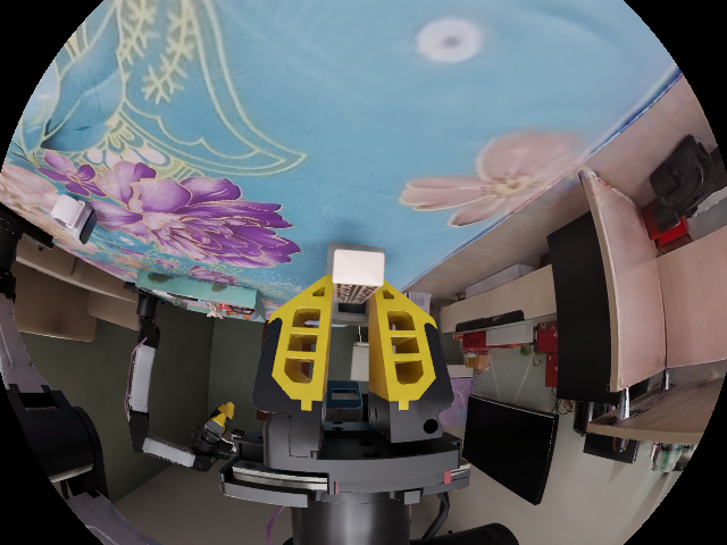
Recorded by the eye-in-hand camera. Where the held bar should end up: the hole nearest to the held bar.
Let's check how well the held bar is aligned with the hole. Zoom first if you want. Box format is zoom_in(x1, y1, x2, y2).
zoom_in(290, 220, 410, 340)
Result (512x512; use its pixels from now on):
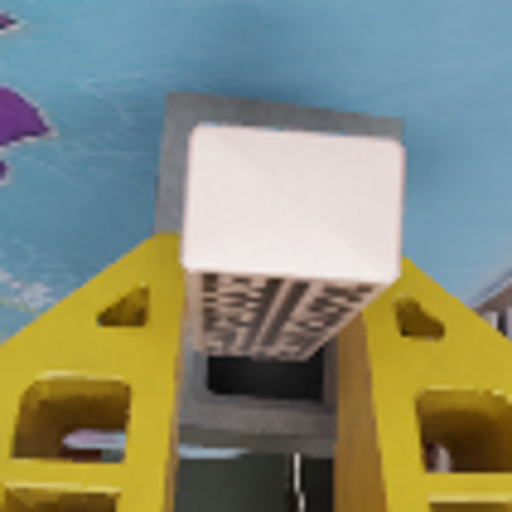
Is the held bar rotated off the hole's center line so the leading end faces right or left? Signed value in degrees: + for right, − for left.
+0.9
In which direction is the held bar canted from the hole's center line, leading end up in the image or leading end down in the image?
Up
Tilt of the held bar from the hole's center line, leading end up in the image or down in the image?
Up
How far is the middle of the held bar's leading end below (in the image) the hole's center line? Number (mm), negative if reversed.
-4.0
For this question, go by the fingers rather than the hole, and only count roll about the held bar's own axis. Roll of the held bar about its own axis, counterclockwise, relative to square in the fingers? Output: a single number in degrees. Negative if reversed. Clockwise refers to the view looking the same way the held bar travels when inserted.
-1.7
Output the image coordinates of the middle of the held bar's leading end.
(251, 316)
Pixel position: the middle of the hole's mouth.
(277, 348)
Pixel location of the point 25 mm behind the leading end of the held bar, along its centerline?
(259, 293)
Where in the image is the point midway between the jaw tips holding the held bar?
(268, 248)
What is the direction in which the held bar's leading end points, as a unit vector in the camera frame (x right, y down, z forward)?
[-0.10, 0.20, 0.98]
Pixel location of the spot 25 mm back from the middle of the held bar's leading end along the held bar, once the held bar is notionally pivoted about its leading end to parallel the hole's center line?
(263, 277)
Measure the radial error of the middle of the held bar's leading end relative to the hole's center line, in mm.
5.9
